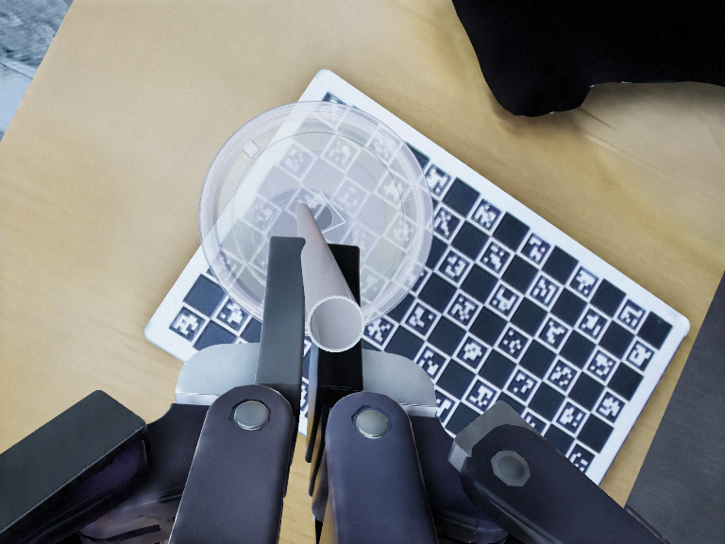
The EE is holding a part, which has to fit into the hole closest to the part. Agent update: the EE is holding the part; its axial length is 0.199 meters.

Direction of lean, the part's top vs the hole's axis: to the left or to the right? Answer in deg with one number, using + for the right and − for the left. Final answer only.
-1
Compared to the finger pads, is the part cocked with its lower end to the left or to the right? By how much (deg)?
0°
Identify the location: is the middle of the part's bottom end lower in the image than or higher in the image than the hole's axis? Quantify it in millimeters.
1.9 mm higher
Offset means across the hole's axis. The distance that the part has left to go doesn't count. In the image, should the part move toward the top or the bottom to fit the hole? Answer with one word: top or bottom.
bottom
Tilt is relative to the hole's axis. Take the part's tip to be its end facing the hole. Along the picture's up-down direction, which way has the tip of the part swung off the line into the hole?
Upward
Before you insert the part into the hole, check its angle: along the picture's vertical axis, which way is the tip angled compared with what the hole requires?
Up
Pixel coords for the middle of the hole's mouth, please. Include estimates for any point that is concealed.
[322, 214]
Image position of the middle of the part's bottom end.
[302, 209]
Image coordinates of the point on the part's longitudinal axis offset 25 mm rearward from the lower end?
[303, 213]
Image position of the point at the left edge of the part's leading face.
[295, 209]
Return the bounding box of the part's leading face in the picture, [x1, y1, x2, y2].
[295, 202, 309, 216]
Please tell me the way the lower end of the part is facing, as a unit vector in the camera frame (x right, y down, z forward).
[-0.11, -0.16, 0.98]
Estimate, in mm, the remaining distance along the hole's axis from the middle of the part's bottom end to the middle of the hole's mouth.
Can't tell exactly from nearly end-on: about 0 to 13 mm. A look from the side would settle it.
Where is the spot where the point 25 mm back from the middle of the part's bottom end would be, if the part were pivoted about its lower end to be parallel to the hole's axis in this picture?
[304, 202]
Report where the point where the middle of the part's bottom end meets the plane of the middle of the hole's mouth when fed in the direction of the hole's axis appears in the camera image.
[302, 210]
